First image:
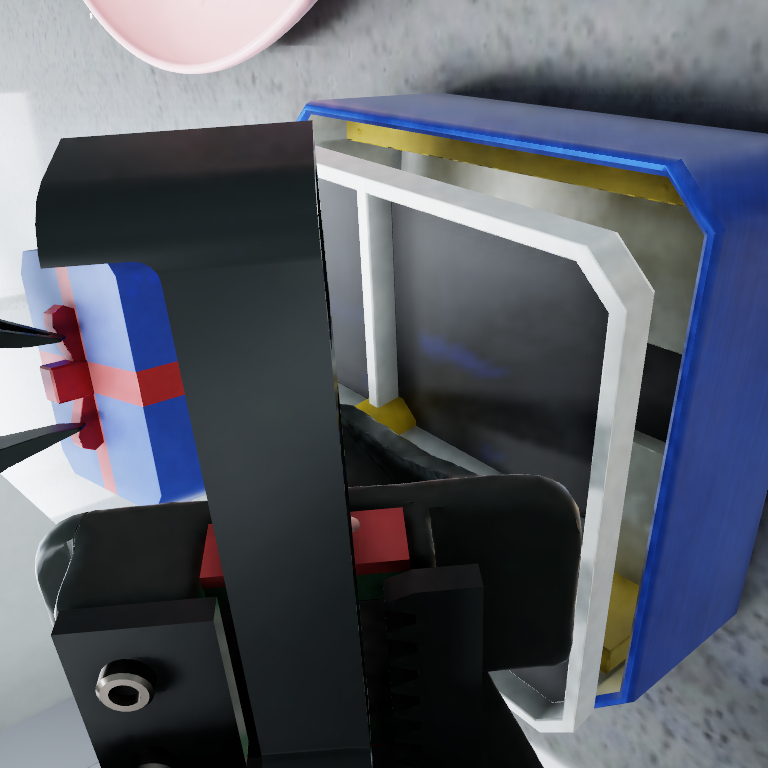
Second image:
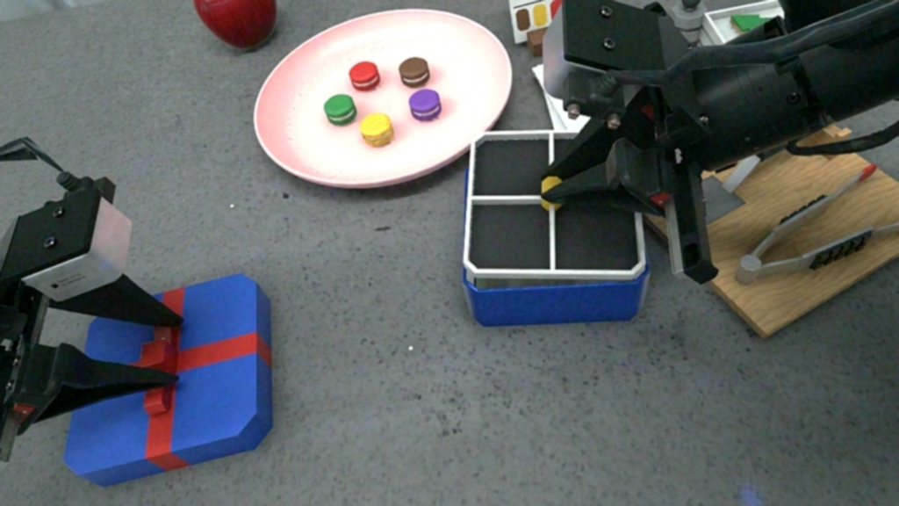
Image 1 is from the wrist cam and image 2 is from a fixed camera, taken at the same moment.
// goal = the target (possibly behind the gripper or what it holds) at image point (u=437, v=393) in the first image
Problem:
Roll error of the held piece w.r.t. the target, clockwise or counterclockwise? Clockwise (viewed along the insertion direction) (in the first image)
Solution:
Clockwise
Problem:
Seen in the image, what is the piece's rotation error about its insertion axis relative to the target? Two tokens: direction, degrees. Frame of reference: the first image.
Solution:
clockwise 3
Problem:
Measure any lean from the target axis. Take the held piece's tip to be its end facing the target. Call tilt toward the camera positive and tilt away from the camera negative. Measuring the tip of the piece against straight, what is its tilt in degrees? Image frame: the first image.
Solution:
+3°
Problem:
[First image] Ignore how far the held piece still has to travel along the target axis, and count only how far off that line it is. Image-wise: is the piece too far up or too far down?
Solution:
Too far down
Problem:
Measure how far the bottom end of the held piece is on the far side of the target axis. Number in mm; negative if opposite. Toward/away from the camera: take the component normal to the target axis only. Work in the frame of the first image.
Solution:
-1
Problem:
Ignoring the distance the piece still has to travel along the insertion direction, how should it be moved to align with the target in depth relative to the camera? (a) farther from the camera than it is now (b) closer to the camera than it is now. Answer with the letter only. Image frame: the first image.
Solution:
a
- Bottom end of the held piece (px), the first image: (404, 413)
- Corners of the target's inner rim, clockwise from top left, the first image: (286, 107), (716, 181), (614, 727), (295, 501)
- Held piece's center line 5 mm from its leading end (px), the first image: (388, 423)
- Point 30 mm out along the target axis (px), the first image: (334, 431)
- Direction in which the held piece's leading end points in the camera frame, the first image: [0.72, -0.39, 0.57]
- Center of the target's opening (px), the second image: (549, 215)
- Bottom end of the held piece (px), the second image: (551, 204)
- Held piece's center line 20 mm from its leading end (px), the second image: (552, 187)
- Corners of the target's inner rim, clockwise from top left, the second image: (467, 161), (623, 148), (648, 280), (464, 290)
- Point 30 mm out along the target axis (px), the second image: (548, 185)
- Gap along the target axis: 12 mm
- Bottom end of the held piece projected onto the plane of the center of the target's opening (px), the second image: (551, 215)
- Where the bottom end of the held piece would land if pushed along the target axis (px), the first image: (442, 398)
